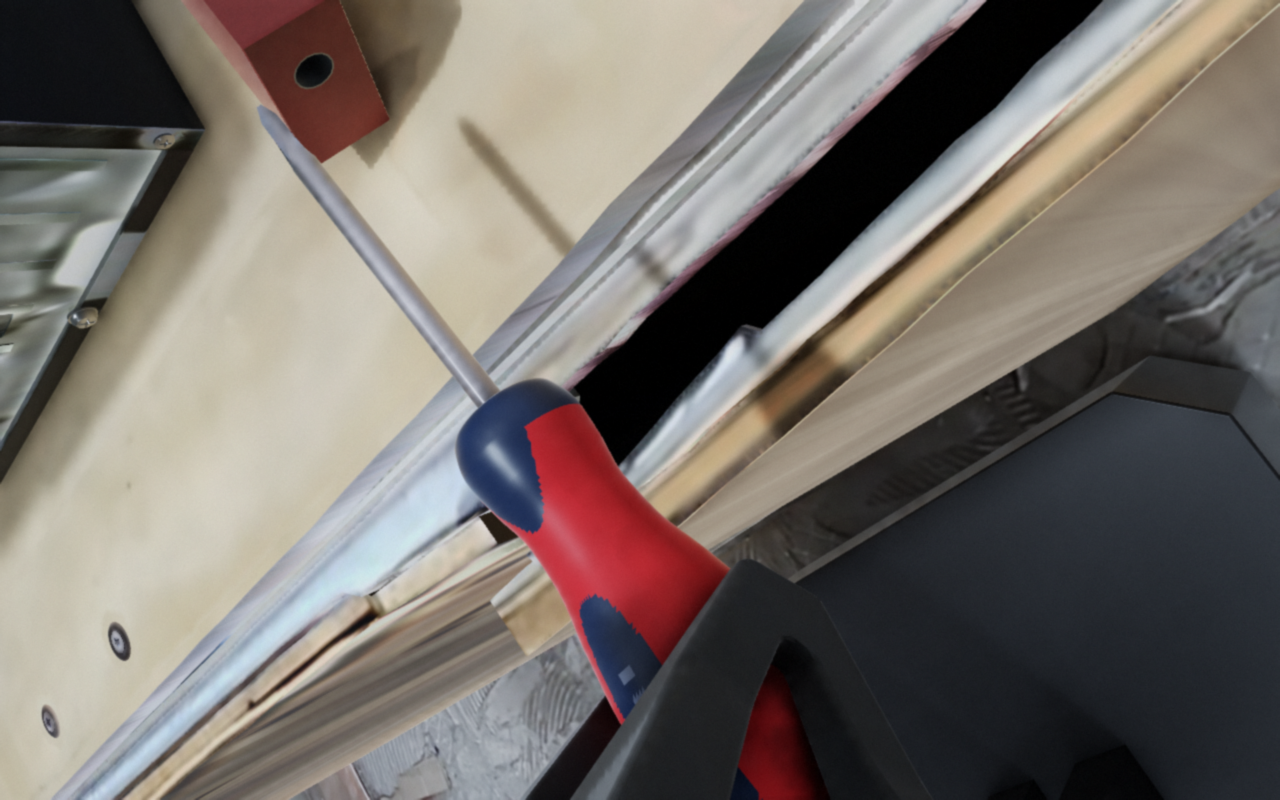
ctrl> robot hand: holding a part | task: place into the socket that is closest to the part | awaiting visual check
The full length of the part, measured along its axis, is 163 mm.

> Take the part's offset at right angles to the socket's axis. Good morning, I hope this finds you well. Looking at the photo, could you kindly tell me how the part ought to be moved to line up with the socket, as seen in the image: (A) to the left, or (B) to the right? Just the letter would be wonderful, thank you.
B
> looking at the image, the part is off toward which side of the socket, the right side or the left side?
the left side
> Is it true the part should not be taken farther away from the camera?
No
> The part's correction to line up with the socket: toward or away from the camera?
Away
